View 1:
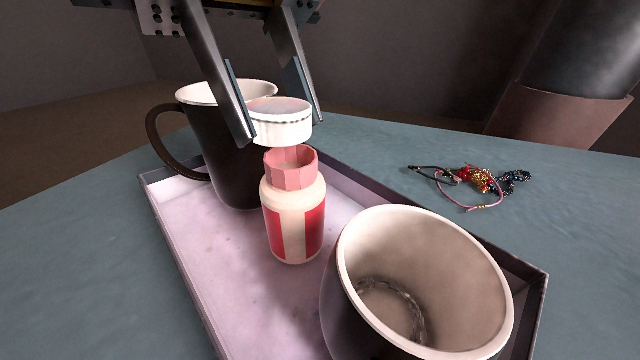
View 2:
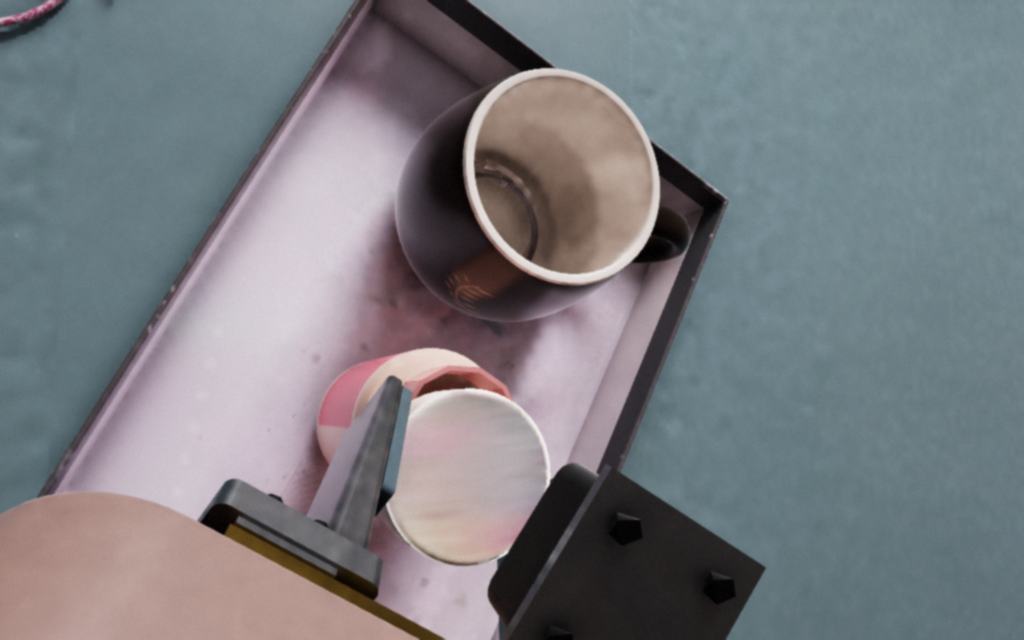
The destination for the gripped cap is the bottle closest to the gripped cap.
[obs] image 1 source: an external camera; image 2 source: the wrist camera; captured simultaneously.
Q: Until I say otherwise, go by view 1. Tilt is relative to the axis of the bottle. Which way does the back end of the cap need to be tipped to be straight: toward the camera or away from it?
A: The back end needs to be tipped toward the camera.
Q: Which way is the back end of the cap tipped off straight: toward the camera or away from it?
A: The back end is tipped away from the camera.
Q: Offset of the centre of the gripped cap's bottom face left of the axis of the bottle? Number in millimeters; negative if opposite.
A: 5
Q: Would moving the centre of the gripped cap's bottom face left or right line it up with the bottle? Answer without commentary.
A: right
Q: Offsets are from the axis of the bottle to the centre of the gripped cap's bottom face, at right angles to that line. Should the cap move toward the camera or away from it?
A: toward
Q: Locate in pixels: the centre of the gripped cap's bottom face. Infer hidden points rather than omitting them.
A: (280, 134)
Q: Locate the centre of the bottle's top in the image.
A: (290, 155)
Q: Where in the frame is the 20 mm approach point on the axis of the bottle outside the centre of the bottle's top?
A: (288, 125)
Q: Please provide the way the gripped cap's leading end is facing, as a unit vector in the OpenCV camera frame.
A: [-0.03, 0.82, 0.58]
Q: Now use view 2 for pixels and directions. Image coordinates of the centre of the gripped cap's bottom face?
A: (448, 470)
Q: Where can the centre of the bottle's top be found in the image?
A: (462, 429)
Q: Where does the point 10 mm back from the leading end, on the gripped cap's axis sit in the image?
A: (460, 473)
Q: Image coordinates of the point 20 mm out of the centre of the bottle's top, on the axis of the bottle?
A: (489, 431)
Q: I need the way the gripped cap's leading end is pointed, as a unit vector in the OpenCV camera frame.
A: [-0.37, 0.11, 0.92]
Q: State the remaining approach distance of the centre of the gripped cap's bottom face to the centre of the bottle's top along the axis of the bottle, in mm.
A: 10 mm
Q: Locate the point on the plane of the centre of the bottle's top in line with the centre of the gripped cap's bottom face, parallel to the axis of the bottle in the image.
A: (436, 467)
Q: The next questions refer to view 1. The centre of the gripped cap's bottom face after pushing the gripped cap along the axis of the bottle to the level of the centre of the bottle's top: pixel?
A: (281, 147)
